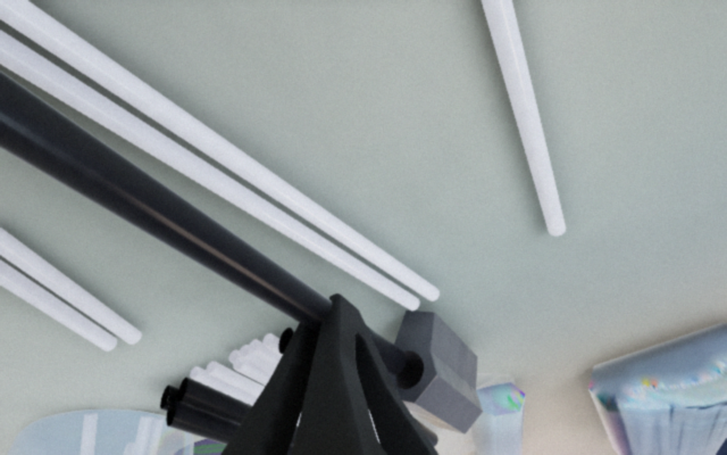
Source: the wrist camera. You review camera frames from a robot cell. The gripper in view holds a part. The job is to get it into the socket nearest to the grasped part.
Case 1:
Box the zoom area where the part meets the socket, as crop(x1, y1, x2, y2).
crop(330, 300, 450, 420)
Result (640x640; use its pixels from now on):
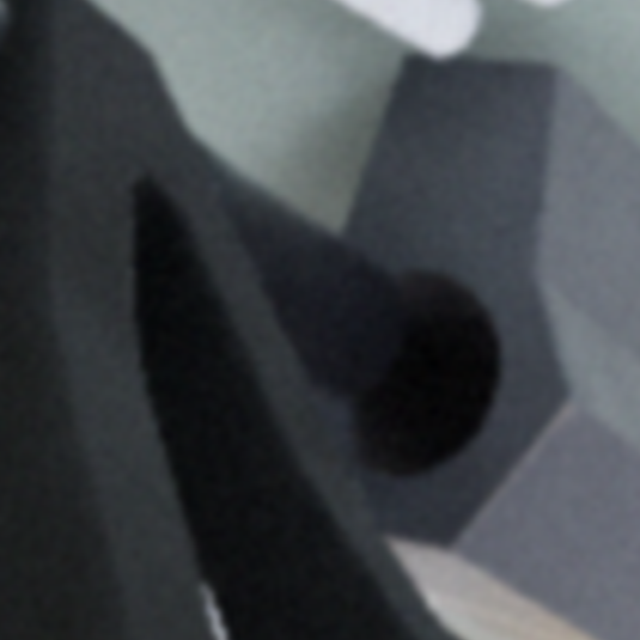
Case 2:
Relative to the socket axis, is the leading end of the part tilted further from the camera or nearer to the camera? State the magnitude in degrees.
0 degrees
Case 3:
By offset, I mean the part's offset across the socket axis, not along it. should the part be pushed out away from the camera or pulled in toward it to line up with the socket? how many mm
pulled in toward the camera, 6.1 mm
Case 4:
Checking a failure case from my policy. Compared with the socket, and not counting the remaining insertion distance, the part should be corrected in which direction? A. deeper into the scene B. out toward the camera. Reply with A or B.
B
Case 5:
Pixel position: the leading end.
[340, 327]
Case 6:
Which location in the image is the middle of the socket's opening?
[405, 371]
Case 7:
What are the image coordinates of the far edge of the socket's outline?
[333, 319]
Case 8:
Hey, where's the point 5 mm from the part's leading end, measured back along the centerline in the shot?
[310, 308]
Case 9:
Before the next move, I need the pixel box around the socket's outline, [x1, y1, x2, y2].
[314, 269, 501, 477]
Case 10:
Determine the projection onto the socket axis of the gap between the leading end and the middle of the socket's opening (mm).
1.2 mm
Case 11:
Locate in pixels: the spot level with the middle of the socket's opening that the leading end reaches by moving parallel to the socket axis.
[347, 332]
